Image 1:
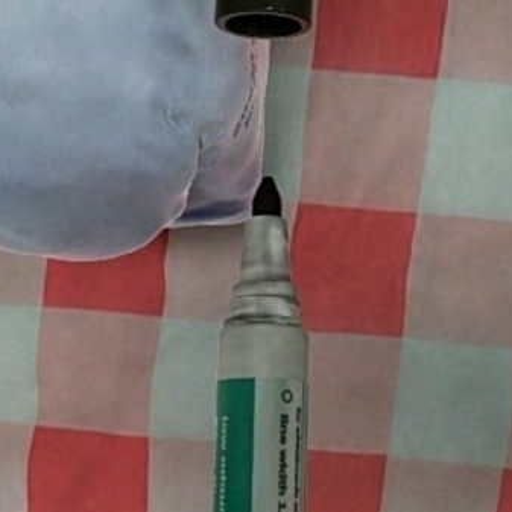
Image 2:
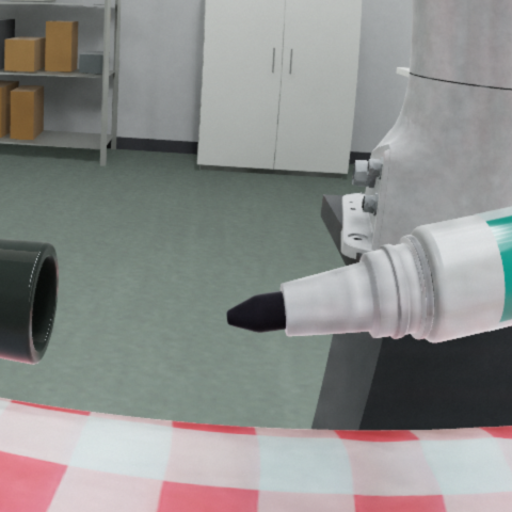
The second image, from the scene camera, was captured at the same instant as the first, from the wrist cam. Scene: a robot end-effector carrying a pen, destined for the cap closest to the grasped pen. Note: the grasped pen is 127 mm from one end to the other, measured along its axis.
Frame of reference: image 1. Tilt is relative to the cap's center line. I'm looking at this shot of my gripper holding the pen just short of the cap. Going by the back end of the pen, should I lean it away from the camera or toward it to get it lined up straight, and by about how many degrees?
Away from the camera, 12.7°
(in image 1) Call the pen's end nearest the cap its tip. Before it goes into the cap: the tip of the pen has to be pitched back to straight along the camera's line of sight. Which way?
Toward the lens
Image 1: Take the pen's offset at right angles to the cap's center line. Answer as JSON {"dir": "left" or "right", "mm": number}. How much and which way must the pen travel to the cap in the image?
{"dir": "left", "mm": 2.0}
